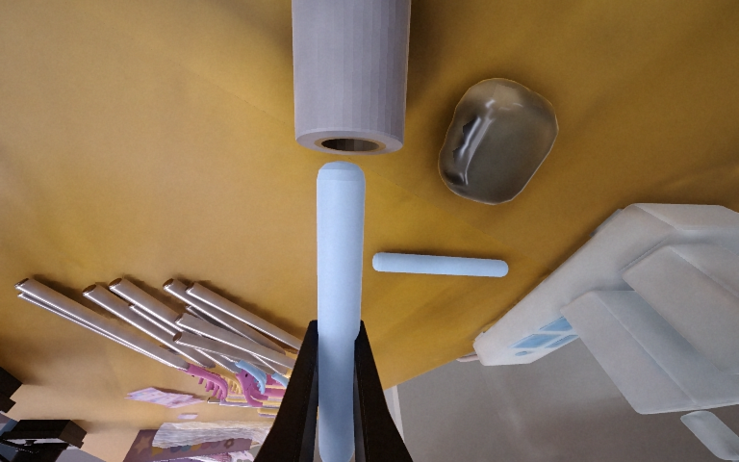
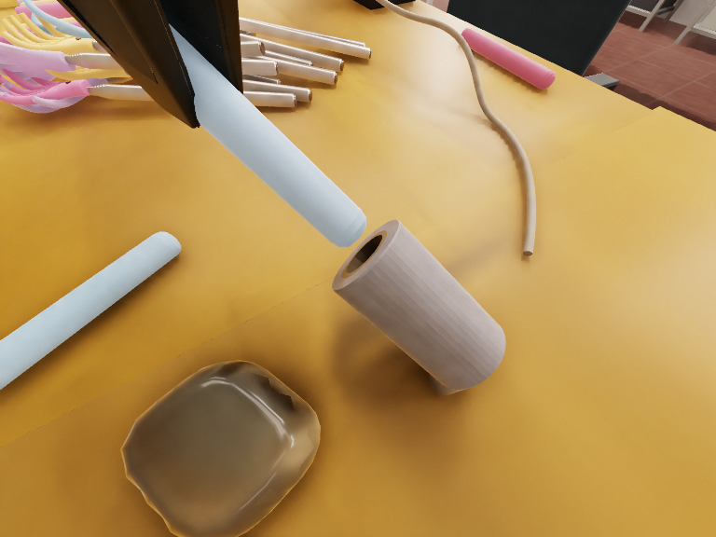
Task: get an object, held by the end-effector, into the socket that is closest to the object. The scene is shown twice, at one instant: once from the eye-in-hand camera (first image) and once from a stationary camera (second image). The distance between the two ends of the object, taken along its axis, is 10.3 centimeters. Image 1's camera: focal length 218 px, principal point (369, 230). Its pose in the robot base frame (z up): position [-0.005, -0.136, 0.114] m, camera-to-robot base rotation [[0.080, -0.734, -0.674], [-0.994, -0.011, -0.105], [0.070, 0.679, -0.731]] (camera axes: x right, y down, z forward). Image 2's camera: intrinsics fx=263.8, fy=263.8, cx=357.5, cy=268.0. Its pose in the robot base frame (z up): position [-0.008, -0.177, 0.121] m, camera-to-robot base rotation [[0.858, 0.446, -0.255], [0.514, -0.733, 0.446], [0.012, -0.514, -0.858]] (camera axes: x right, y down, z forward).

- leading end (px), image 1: (341, 161)
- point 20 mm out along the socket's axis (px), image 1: (349, 217)
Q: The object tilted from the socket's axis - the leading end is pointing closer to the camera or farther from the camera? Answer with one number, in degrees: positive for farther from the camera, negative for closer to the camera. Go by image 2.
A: -2
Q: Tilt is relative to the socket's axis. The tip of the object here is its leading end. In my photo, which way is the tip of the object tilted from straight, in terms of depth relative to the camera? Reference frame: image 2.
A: Toward the camera
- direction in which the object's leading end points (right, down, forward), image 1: [0.04, -0.98, -0.20]
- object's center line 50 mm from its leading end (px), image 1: (339, 323)
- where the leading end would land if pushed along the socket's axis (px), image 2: (368, 247)
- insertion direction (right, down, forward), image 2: [0.71, 0.65, 0.26]
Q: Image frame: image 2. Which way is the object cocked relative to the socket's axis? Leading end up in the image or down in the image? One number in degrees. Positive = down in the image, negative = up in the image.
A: -1
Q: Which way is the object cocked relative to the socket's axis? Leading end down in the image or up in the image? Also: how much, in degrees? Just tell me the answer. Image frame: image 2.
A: up, 1°
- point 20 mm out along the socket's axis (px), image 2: (314, 207)
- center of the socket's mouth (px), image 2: (363, 253)
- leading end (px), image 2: (358, 238)
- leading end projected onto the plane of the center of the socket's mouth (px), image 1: (342, 144)
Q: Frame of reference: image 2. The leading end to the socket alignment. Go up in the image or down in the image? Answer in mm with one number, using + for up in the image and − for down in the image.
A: -2.4
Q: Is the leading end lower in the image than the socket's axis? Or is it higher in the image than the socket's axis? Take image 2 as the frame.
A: higher
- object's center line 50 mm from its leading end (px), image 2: (220, 109)
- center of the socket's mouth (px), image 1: (350, 145)
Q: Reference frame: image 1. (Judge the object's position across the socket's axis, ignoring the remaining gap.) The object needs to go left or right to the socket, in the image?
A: Right
